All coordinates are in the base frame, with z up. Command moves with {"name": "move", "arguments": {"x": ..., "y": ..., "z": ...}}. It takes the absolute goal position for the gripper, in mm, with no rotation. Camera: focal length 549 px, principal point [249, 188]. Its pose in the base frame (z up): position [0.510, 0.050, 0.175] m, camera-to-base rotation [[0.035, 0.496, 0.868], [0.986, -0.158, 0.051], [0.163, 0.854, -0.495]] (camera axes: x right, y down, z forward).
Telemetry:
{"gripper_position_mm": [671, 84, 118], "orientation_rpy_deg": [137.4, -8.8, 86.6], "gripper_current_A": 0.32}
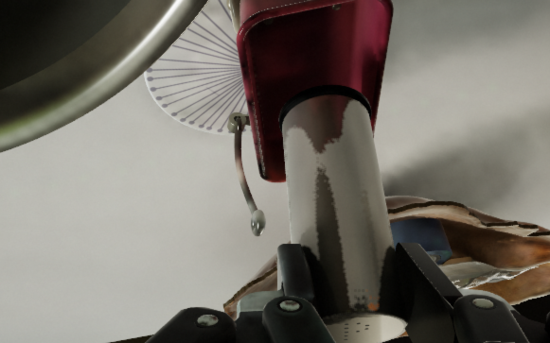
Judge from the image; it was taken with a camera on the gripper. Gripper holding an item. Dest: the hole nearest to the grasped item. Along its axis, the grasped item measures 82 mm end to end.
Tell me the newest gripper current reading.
0.32 A
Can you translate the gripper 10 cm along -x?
{"name": "move", "arguments": {"x": 571, "y": 84, "z": 118}}
